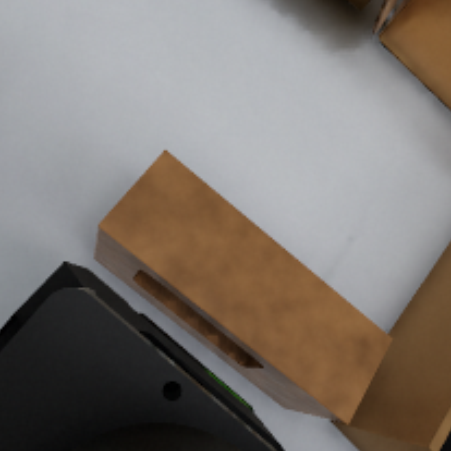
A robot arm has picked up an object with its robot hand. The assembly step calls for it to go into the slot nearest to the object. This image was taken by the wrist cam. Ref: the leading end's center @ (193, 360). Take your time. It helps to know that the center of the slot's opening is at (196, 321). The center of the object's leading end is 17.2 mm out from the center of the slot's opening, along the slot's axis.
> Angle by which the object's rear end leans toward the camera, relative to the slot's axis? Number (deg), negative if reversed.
0

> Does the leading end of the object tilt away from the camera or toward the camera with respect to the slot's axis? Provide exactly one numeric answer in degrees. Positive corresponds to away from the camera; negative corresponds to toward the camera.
0

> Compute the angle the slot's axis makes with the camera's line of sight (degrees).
75 deg

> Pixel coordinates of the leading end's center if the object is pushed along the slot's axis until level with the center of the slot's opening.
(213, 331)

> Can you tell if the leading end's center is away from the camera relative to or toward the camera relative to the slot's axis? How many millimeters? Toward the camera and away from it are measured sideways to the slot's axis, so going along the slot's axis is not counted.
Can't tell exactly from this view: somewhere between 15.0 mm toward and 3.0 mm away. I'd look again from closer, or from another side.

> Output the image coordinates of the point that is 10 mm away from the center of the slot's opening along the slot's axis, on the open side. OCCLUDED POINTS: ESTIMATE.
(184, 337)

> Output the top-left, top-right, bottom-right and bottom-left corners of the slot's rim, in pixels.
(140, 267), (267, 368), (242, 367), (131, 279)

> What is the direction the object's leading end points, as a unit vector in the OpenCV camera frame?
[0.62, -0.73, 0.29]

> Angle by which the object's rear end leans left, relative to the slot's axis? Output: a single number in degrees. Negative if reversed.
3

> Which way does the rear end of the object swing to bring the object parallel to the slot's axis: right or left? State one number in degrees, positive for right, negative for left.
3
